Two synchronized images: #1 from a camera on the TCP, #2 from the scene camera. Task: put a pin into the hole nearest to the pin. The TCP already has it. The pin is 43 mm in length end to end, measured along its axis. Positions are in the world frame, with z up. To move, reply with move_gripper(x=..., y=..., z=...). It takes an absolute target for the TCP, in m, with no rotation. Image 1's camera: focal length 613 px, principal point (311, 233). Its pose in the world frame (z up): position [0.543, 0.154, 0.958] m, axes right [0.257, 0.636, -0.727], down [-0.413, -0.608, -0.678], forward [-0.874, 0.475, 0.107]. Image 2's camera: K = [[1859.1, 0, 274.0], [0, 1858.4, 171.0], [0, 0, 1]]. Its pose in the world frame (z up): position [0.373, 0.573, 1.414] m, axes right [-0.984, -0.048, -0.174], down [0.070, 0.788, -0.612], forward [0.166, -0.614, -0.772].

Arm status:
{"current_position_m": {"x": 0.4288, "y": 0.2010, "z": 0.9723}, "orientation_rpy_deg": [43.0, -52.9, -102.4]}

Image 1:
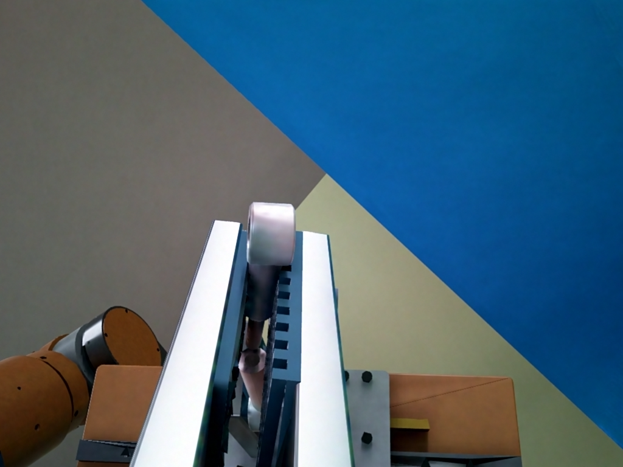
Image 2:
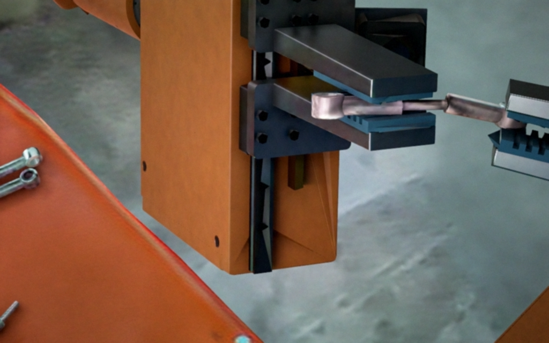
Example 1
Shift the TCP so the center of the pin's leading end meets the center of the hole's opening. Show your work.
Now at {"x": 0.4288, "y": 0.2010, "z": 0.9723}
Move by {"x": 0.0003, "y": -0.0028, "z": -0.0024}
x: 0.4288 + 0.0003 = 0.4291
y: 0.2010 - 0.0028 = 0.1982
z: 0.9723 - 0.0024 = 0.9699
So: move_gripper(x=0.4291, y=0.1982, z=0.9699)
